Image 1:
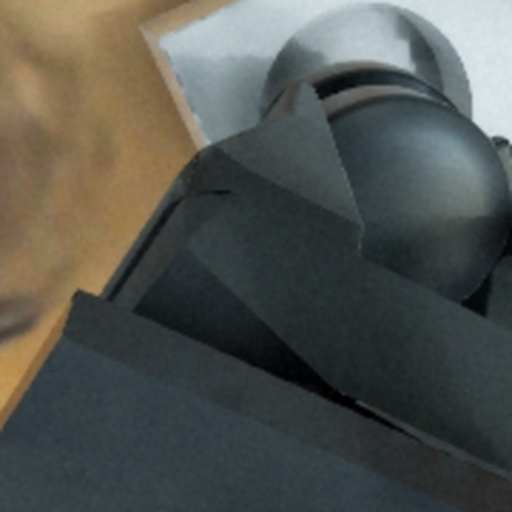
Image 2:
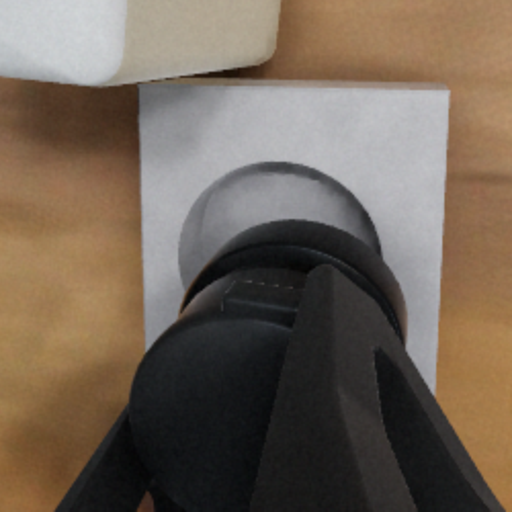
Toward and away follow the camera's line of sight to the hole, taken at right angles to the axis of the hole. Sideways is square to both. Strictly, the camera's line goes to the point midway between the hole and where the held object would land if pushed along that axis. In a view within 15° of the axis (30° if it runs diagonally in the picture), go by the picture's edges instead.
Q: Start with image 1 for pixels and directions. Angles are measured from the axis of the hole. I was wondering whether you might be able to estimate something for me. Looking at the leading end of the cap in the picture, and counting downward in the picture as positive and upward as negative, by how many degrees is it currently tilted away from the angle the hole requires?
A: -6°

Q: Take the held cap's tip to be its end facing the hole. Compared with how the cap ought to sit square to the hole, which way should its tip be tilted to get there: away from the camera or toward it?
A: Toward it

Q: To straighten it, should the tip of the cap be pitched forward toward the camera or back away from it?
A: The tip should be pitched forward toward the camera.

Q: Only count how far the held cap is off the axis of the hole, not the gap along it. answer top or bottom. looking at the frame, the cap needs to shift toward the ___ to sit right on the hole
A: top

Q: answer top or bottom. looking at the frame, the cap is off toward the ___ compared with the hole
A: bottom

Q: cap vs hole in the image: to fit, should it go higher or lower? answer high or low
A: high
